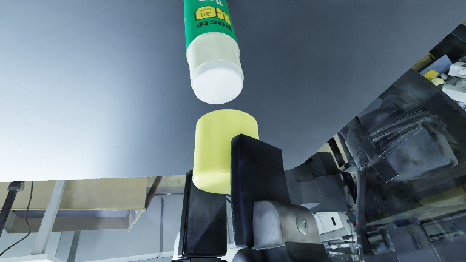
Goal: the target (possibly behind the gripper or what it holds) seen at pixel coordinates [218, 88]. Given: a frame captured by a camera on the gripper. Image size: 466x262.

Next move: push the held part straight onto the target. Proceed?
Not yet. Tilt the held part's tail end 7° right, pivoting on its leading end. Move the held part 12.7 mm toward the camera. Then push it straight on.
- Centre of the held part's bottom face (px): (227, 128)
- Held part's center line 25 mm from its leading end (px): (227, 175)
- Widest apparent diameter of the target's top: 50 px
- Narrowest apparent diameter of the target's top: 36 px
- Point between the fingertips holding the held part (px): (227, 159)
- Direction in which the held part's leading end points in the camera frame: [-0.03, -0.84, 0.54]
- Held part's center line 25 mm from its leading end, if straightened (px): (234, 174)
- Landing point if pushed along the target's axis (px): (223, 104)
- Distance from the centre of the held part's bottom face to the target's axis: 12.7 mm
